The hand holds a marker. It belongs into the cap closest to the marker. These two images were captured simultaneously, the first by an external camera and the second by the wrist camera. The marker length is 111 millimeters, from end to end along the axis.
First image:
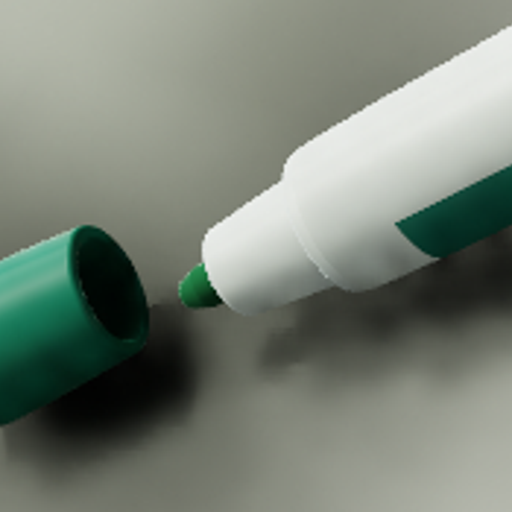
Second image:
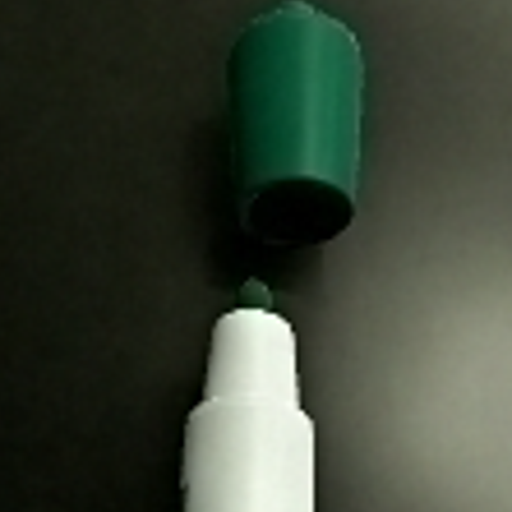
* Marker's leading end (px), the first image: (186, 296)
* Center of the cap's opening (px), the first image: (111, 288)
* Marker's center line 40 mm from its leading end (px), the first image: (478, 144)
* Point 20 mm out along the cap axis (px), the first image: (249, 226)
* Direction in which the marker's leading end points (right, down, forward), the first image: [-0.74, 0.36, 0.57]
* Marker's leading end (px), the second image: (254, 286)
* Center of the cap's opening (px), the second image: (294, 215)
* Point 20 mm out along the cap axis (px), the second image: (291, 354)
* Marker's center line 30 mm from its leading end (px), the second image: (247, 489)
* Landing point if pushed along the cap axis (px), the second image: (256, 215)
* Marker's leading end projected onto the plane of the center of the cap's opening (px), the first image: (115, 327)
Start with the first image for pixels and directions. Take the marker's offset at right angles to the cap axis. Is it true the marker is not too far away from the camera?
Yes
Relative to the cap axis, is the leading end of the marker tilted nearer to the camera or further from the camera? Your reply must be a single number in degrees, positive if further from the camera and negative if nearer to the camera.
5
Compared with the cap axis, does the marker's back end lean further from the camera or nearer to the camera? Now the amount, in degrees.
Nearer, 5°
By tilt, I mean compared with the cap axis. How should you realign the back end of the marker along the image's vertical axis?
Tilt it down
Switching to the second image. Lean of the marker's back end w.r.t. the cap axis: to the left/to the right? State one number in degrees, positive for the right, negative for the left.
0
